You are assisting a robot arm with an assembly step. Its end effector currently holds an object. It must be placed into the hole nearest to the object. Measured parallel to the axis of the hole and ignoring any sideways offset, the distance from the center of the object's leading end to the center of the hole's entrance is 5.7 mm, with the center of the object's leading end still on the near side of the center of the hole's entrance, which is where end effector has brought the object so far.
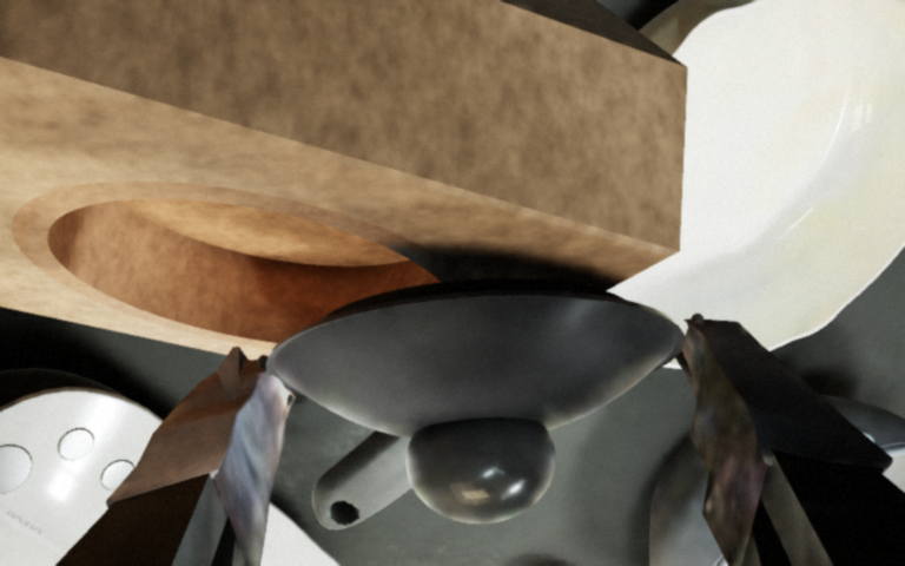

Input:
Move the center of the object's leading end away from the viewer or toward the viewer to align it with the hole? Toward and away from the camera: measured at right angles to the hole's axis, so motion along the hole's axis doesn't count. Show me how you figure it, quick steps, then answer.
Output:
Leading end at [473, 334], hole at [256, 286]
Gap along the axis ≈ 5.7 mm
Pushed straight in, it lands at [477, 297]
Its miss has a component of 23.1 px toward the viewer
Scale that way ≈ 2.16 px/mm
Offset = 23.1 / 2.16 = 10.7 mm
Final answer: away

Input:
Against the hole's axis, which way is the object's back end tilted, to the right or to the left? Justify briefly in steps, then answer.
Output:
Leading end at [473, 334]
20 mm back along its center line: [482, 473]
If it were straight, that would be at [457, 472]
The difference has a component of 25.2 px to the right
At about 7.2 px/mm, that's 25.2 / 7.2 = 3.5 mm
Its back end leans asin(3.5 / 20) = 10° that way, so its leading end points to the left
Final answer: right

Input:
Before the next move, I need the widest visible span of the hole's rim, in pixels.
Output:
414

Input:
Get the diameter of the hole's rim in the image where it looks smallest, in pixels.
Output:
129

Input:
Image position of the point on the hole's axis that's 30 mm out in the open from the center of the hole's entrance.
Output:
[217, 481]

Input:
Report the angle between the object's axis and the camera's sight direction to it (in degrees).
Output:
73

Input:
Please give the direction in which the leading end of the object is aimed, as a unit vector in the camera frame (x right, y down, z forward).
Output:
[-0.06, -0.94, 0.34]

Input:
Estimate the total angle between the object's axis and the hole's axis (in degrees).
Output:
10
